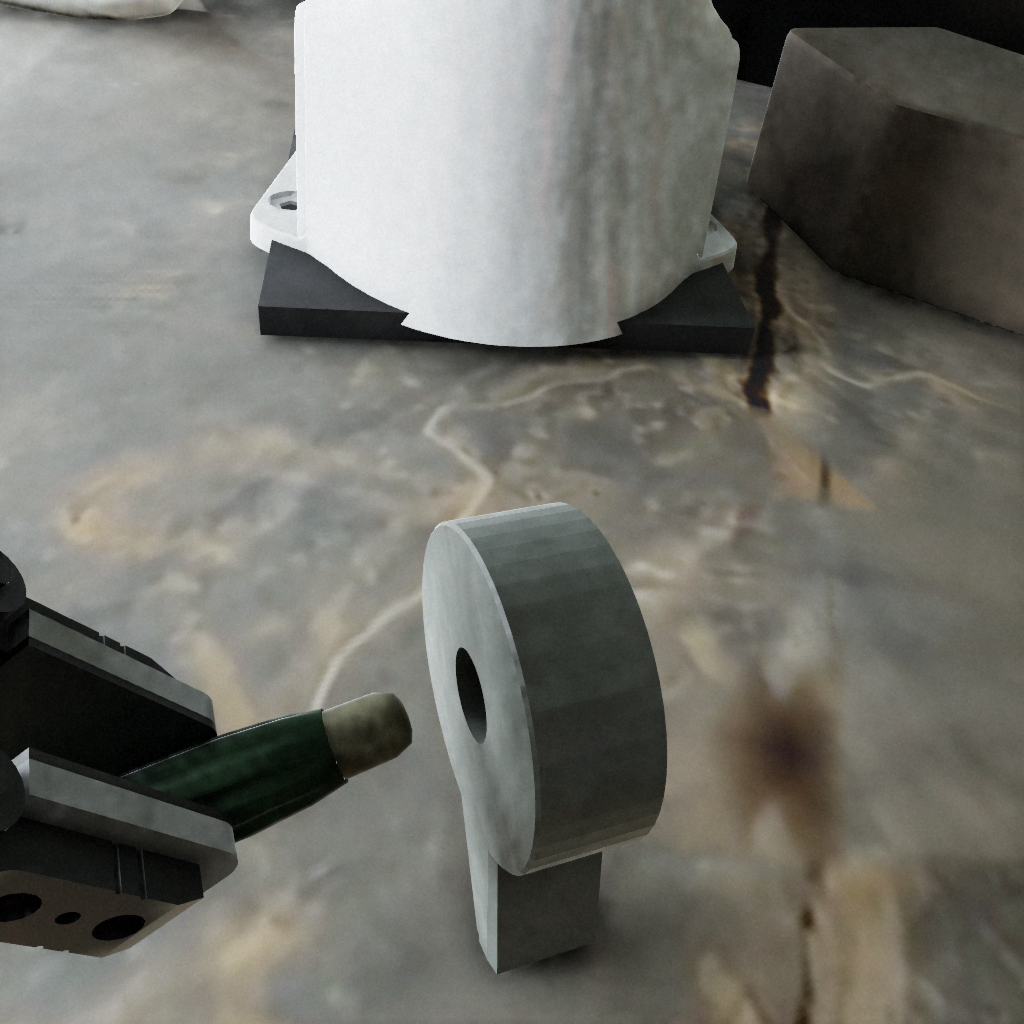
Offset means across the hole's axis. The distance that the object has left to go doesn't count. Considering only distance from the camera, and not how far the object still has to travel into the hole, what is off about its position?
It is too far from the camera

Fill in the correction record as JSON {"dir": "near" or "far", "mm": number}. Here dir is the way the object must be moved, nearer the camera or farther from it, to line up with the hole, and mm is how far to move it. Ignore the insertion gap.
{"dir": "near", "mm": 1.7}

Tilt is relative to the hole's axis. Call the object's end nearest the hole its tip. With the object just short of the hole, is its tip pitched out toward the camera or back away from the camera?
Out toward the camera

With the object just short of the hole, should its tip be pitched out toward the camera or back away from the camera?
Back away from the camera

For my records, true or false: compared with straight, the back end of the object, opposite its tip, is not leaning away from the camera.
False

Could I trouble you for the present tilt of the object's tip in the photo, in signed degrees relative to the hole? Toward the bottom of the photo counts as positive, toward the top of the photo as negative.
-9°

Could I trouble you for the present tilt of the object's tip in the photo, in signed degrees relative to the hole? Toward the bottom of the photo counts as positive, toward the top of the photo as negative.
-9°

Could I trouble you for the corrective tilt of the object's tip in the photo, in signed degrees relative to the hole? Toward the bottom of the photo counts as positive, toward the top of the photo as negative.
+9°

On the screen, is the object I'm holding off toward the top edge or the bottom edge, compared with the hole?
bottom

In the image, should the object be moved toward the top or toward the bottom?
Top
